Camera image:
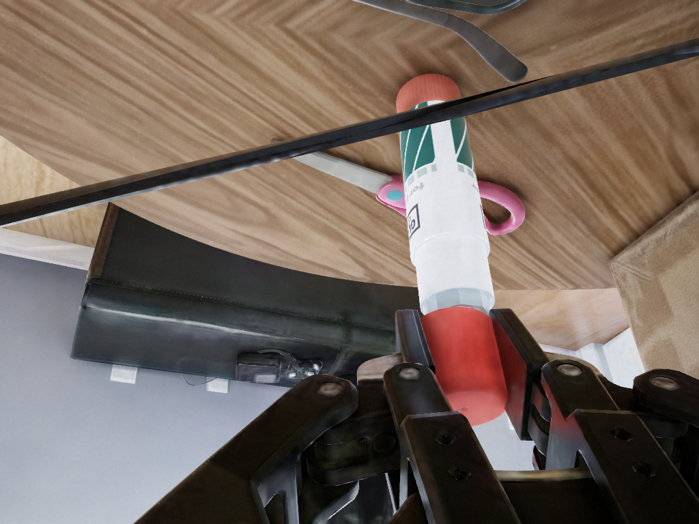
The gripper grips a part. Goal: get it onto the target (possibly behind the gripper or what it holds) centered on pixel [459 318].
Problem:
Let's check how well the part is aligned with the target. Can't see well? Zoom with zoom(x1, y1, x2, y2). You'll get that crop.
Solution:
zoom(370, 270, 540, 440)
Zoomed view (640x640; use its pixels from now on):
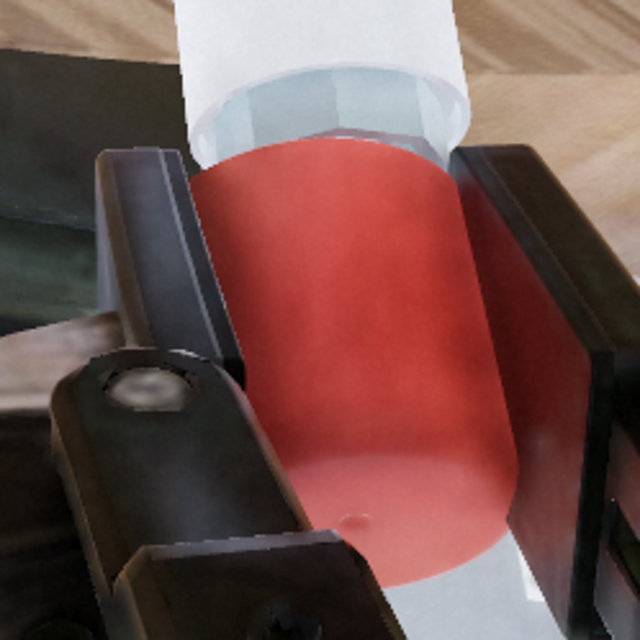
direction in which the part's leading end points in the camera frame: [-0.01, -0.74, 0.67]
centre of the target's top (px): [335, 181]
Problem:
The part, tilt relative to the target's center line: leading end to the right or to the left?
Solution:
left
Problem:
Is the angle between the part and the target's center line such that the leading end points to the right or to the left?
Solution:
left
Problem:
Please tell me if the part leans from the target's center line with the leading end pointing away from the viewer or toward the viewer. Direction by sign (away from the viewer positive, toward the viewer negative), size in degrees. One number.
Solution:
+9
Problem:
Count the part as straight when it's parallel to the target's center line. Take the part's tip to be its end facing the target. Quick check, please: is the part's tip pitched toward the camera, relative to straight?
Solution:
No
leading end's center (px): [306, 232]
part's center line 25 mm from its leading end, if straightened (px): [344, 527]
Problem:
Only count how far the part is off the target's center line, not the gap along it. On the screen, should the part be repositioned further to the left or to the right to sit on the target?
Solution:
It should be repositioned further to the right.
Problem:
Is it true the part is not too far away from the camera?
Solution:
No
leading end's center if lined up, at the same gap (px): [340, 214]
